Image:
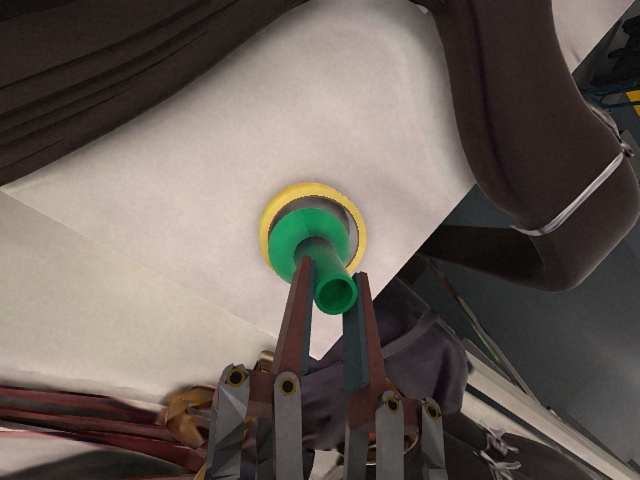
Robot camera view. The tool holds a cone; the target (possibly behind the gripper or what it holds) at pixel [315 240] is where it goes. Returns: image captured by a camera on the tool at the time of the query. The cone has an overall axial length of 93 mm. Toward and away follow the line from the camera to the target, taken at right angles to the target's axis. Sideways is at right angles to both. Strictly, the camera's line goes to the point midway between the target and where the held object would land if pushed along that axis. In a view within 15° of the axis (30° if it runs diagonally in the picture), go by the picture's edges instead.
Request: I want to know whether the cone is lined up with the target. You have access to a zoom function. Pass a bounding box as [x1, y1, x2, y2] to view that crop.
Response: [200, 150, 410, 360]
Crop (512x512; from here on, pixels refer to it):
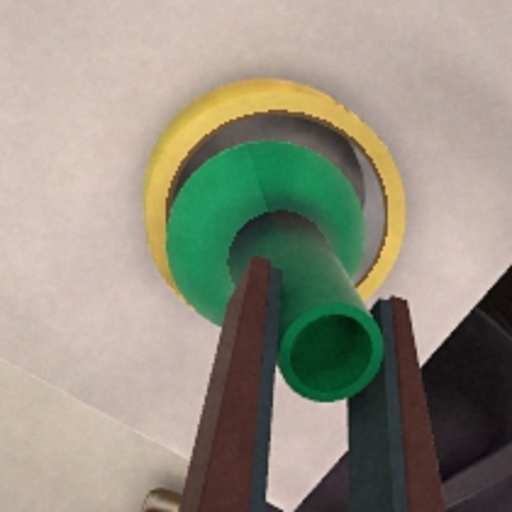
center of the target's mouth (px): (280, 220)
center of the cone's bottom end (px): (267, 240)
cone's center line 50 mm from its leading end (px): (293, 290)
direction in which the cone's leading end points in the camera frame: [-0.18, -0.25, 0.95]
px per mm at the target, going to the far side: 2.6
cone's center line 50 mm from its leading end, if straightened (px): (290, 300)
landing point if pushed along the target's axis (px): (263, 230)
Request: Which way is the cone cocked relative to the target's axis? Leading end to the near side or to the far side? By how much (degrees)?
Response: far side, 3°
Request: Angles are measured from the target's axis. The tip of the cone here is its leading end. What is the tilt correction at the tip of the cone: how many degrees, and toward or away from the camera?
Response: 3° toward the camera
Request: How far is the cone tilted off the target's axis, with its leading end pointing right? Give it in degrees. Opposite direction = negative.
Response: -2
